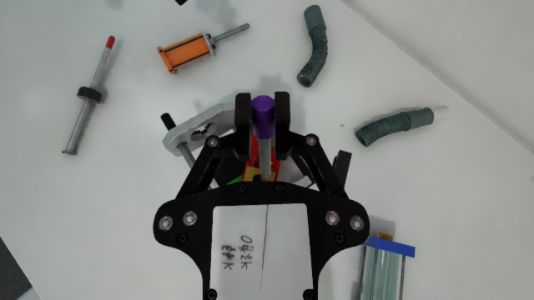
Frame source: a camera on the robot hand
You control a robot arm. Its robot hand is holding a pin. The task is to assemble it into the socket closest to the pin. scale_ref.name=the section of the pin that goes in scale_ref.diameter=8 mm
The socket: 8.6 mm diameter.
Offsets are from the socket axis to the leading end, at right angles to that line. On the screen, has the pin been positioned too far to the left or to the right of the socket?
It has been positioned too far to the right.

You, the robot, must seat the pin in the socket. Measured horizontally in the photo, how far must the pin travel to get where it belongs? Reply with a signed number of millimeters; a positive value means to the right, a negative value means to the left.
-5.6 mm

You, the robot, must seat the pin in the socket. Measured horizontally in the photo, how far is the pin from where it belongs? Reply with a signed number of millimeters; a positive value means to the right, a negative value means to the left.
+5.6 mm

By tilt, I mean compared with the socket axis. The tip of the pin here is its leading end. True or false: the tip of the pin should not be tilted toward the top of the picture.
False

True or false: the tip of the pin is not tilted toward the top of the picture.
True

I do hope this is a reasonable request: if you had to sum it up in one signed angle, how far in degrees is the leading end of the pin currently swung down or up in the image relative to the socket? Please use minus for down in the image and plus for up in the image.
-22°

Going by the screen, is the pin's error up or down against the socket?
The error is up on the screen.

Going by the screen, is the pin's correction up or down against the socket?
The correction is down on the screen.

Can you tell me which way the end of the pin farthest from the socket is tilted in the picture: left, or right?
Left

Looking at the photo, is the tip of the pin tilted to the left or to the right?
To the right.

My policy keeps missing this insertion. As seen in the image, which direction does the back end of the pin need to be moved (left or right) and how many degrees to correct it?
Right, 3 degrees
